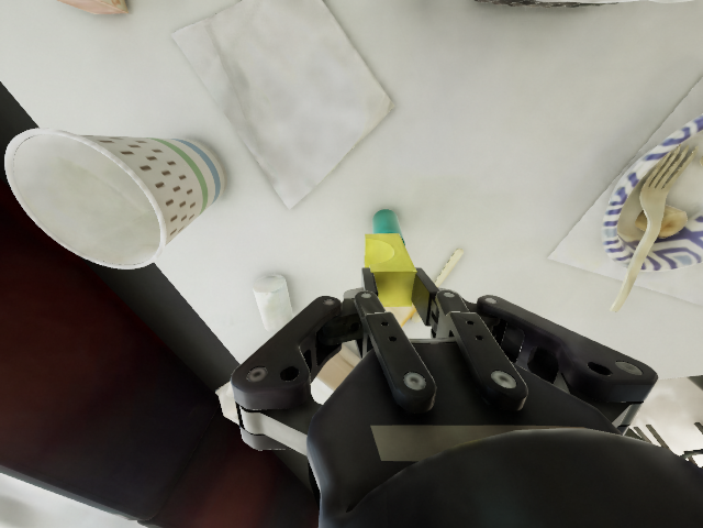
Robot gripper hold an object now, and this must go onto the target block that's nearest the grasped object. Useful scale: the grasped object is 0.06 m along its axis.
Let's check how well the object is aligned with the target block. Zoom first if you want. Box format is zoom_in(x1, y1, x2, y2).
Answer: zoom_in(320, 220, 430, 330)
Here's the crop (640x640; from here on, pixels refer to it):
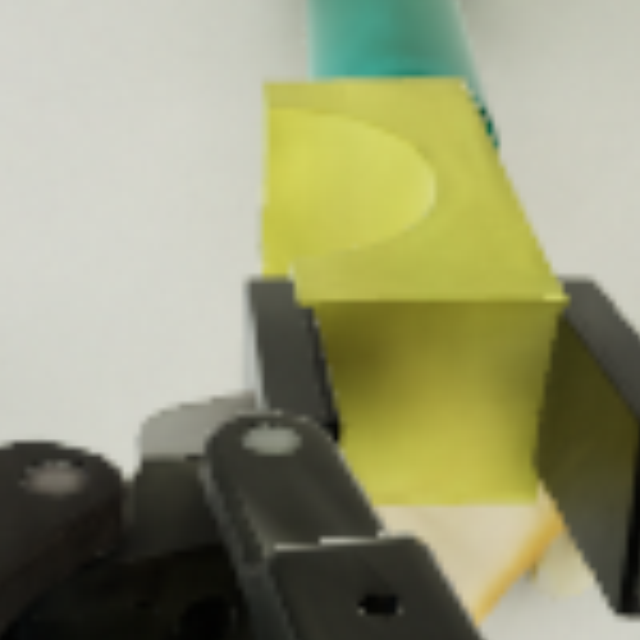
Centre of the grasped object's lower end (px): (357, 168)
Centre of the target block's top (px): (404, 159)
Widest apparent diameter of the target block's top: 190 px
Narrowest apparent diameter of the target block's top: 164 px
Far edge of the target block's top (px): (415, 238)
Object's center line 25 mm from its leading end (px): (380, 251)
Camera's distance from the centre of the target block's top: 21.6 cm
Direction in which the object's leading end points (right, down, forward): [-0.02, -0.51, 0.86]
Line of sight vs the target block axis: 29 deg
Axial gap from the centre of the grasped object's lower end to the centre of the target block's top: 0.23 cm
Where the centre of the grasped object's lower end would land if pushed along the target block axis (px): (356, 160)
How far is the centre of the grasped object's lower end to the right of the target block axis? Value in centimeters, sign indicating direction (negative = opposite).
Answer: -0.72
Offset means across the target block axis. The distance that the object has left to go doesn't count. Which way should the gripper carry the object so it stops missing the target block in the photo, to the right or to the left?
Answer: It should carry it to the right.
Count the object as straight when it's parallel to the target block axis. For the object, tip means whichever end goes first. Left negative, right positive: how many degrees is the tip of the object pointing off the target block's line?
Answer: -4°
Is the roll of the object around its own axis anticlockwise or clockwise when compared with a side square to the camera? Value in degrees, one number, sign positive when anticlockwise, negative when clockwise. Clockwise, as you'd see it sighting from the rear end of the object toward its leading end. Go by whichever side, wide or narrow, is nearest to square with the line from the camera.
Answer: -17
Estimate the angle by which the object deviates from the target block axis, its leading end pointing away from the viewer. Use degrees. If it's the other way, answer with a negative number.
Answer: 1
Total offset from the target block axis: 0.73 cm
